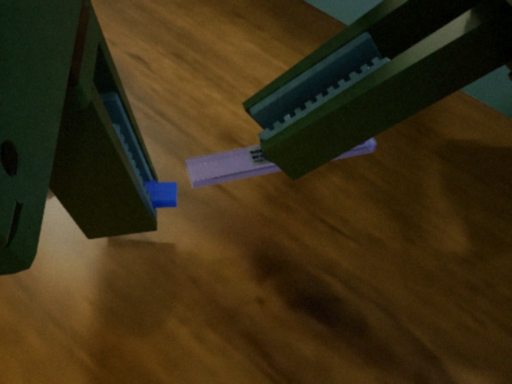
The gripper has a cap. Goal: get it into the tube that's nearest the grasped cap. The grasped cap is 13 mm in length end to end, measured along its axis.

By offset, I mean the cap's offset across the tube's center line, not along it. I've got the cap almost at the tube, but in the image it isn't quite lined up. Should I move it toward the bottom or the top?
top
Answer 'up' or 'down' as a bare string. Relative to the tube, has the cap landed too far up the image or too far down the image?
down
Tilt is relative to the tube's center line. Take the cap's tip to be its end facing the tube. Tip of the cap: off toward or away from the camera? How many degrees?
Toward, 9.7°
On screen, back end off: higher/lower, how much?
Higher, 10.4°
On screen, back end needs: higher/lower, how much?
Lower, 10.4°
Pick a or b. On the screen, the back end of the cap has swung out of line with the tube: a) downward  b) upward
b
